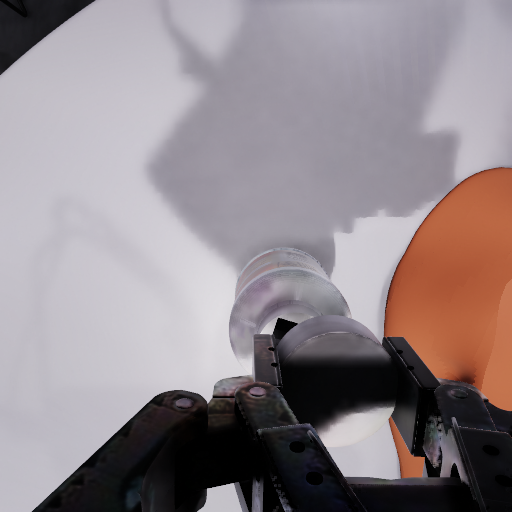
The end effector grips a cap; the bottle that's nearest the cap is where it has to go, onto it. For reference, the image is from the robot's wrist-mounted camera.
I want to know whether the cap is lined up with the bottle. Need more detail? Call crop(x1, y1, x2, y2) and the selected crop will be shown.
crop(210, 240, 450, 480)
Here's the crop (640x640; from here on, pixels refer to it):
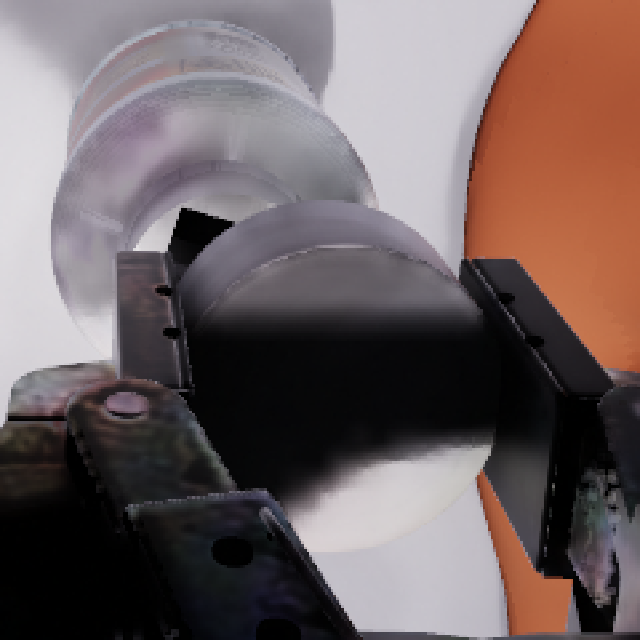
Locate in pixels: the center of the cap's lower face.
(315, 346)
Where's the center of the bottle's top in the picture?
(226, 292)
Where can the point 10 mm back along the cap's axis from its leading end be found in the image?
(330, 383)
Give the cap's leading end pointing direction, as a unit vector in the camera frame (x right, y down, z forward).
[-0.04, -0.22, 0.98]
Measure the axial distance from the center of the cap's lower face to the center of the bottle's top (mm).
29.6 mm
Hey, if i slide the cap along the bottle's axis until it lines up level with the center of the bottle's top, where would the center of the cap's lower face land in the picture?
(286, 268)
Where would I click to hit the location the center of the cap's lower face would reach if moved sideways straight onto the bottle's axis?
(243, 374)
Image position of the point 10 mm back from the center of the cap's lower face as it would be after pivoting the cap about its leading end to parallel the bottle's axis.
(326, 379)
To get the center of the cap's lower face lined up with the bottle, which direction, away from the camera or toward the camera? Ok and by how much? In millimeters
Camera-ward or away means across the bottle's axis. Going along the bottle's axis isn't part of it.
away, 1.3 mm
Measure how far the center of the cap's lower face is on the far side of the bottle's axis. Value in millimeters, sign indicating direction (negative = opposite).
-1.3
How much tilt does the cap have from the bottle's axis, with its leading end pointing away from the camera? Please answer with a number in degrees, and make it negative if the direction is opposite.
-3.6
